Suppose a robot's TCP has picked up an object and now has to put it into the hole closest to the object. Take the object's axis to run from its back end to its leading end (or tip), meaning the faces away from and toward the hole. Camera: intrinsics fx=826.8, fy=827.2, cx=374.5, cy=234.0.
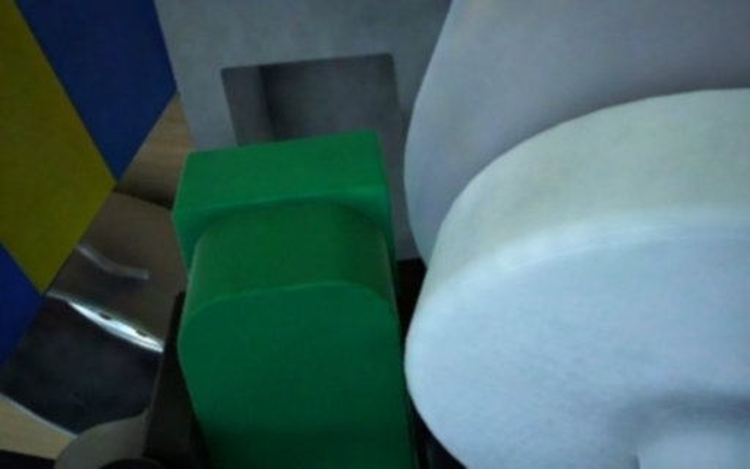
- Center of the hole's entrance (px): [332, 214]
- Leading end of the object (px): [309, 298]
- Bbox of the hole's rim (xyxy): [219, 52, 429, 343]
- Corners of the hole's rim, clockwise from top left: [219, 68], [392, 52], [429, 338], [284, 343]
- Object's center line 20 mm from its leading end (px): [311, 372]
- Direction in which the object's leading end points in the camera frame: [-0.08, -0.52, 0.85]
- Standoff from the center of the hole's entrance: 24.6 mm
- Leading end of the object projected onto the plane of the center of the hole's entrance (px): [332, 230]
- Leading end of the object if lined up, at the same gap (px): [309, 281]

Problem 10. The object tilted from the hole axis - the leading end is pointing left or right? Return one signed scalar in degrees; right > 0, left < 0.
-11.5

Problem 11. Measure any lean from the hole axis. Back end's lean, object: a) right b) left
a

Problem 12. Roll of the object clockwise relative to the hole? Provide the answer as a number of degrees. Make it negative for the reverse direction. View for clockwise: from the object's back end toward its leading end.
2.1

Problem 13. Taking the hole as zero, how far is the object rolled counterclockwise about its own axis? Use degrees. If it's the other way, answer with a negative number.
-2.1

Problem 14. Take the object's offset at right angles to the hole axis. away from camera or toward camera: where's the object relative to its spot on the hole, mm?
away from camera, 3.6 mm

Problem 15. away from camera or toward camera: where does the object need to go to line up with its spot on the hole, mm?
toward camera, 3.6 mm

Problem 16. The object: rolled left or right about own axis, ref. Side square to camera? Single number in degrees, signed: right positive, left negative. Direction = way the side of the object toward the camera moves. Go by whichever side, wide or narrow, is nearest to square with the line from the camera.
-7.2
